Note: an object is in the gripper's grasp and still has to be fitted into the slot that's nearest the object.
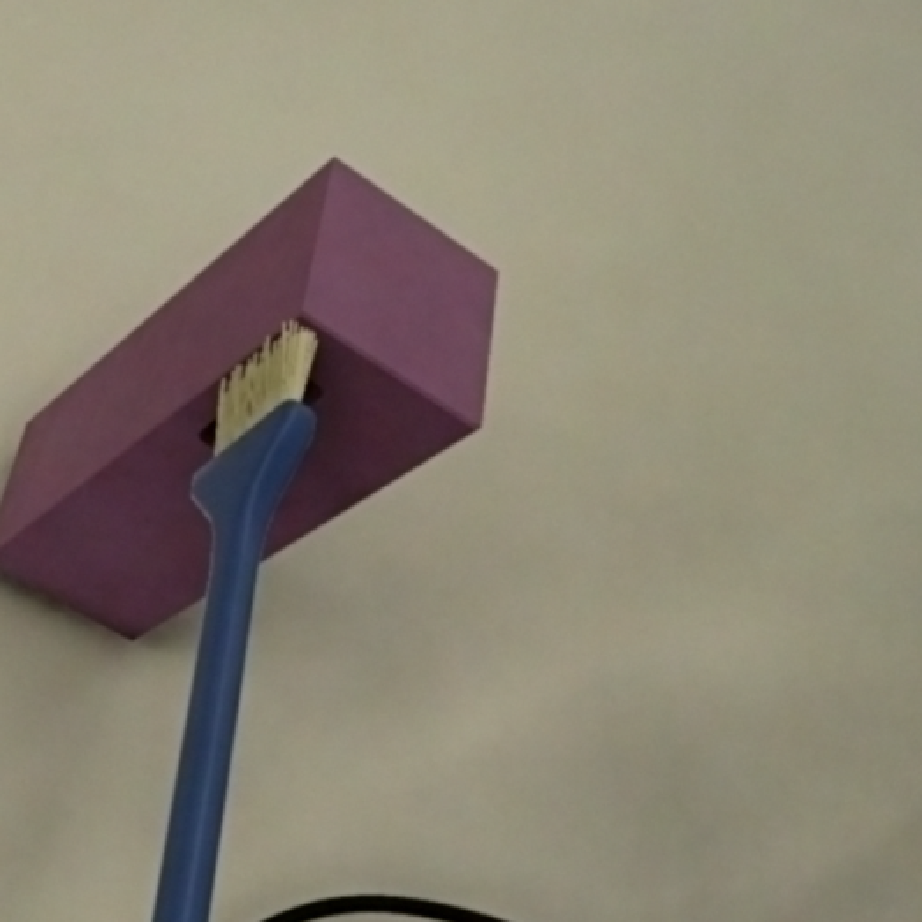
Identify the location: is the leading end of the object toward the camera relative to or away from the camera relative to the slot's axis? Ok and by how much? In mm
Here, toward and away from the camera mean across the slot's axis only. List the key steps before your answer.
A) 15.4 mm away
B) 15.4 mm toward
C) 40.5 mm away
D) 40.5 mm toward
Leading end at [266, 360], slot at [259, 415]
Gap along the axis ≈ 2.8 mm
Pushed straight in, it lands at [269, 345]
Its miss has a component of 69.8 px toward the camera
Scale that way ≈ 4.52 px/mm
Offset = 69.8 / 4.52 = 15.4 mm
Answer: B
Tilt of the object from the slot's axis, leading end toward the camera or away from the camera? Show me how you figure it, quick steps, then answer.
If it were straight, the object would be seen about 49° from end-on
It's seen about 43° from end-on
Its back end leans 49 - 43 = 6° toward the camera, so its leading end points away from the camera
Answer: away
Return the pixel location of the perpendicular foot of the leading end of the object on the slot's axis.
[255, 429]
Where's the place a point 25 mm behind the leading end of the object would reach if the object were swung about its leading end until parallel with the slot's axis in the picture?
[235, 503]
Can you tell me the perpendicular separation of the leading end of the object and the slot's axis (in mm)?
15.5 mm
